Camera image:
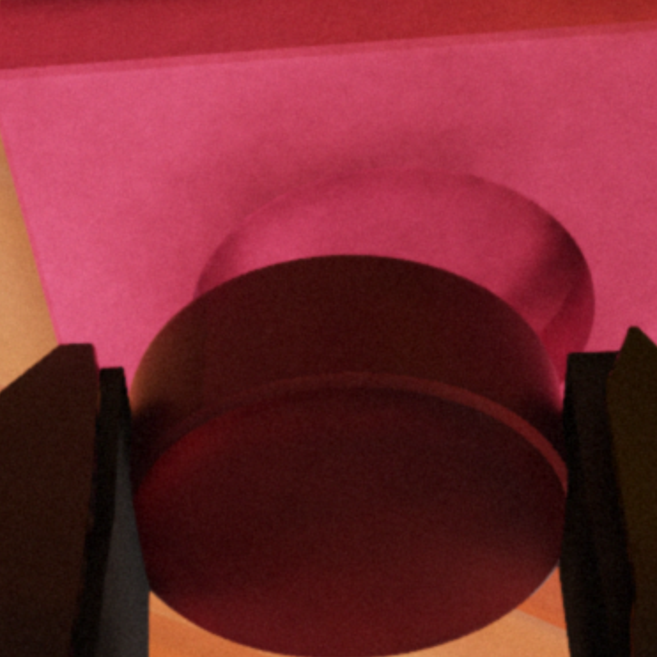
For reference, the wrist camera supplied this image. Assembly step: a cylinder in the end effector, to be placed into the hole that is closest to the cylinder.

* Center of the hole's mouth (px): (393, 324)
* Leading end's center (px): (344, 403)
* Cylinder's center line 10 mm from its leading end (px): (347, 481)
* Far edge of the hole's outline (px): (400, 455)
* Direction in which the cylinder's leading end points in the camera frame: [-0.03, -0.68, 0.73]
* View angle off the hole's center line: 44.7°
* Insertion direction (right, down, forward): [-0.04, -0.68, 0.73]
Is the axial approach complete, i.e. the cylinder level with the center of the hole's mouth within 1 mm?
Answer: No
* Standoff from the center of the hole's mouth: 16.3 mm
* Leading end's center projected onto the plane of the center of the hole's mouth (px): (338, 289)
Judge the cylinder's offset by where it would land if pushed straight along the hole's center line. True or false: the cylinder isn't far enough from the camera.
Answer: True
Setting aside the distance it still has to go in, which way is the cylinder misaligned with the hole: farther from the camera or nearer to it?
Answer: Nearer
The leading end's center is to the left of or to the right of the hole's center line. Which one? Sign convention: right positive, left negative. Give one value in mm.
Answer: -5.6
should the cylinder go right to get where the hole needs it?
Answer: yes
